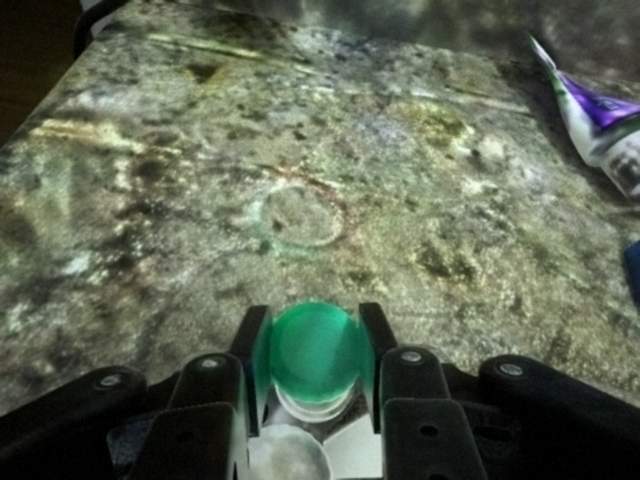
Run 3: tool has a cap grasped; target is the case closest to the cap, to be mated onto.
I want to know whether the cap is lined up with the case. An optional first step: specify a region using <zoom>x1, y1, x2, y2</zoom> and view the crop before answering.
<zoom>170, 280, 370, 480</zoom>
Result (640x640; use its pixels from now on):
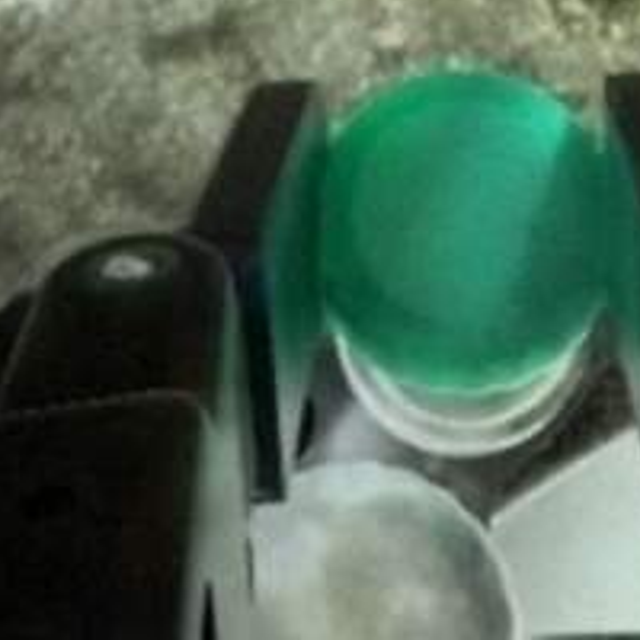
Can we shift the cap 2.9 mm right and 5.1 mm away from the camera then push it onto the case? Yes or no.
No. That move goes the wrong way. Swing the cap's top 4 degrees right and 5 degrees away from the camera, pivoting on its bottom. Move the cap 2.9 mm right and 5.1 mm toward the camera. Then guide it straight on.
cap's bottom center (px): (462, 234)
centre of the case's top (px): (469, 302)
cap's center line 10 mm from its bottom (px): (463, 207)
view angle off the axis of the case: 17 degrees
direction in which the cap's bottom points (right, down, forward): [-0.02, 0.51, 0.86]
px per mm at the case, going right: 9.7
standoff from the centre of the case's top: 4.1 mm
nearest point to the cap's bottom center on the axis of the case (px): (473, 290)
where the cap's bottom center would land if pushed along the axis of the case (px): (458, 247)
